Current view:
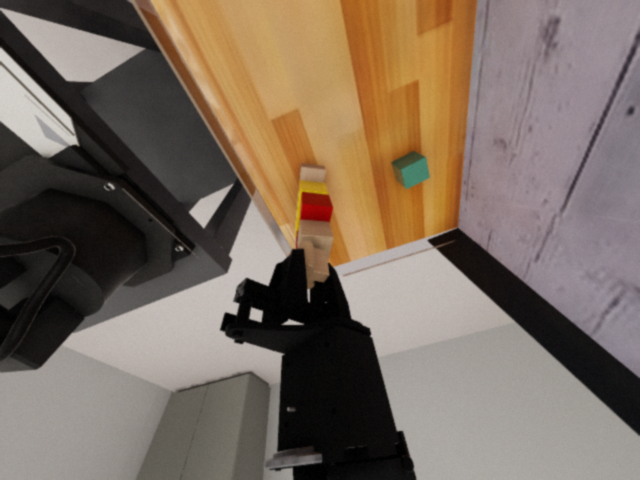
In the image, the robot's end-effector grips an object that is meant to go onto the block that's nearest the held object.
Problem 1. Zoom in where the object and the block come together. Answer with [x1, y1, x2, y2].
[260, 200, 370, 310]
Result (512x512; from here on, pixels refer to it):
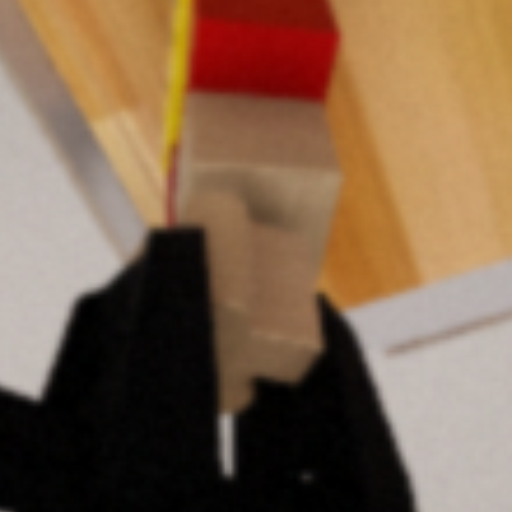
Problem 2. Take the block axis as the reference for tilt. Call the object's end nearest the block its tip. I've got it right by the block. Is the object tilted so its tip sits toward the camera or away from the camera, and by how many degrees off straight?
Tip toward the camera, 8°
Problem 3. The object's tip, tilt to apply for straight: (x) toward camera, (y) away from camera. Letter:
y
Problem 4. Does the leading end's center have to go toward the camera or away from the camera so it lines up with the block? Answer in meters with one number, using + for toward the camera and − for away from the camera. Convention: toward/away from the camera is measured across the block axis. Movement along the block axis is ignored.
-0.0028
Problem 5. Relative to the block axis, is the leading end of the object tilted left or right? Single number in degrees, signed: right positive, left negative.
2
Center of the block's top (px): [257, 231]
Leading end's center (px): [216, 250]
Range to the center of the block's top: 18.6 cm
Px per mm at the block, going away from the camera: 4.0
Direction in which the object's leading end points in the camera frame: [-0.07, -0.69, 0.72]
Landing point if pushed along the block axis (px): [215, 224]
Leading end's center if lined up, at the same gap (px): [260, 257]
